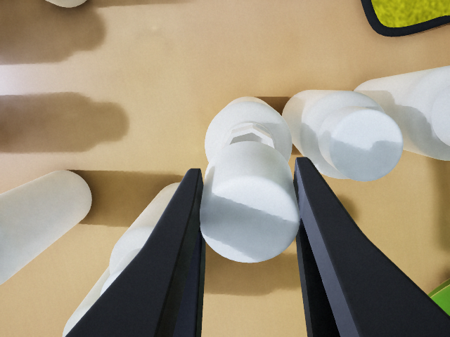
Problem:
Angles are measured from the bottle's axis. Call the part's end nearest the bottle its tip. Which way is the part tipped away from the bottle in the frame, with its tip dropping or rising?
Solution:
rising

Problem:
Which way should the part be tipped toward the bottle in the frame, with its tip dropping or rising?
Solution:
dropping

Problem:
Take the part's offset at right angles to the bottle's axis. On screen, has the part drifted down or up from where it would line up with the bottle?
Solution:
Down

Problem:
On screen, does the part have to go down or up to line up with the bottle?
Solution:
Up
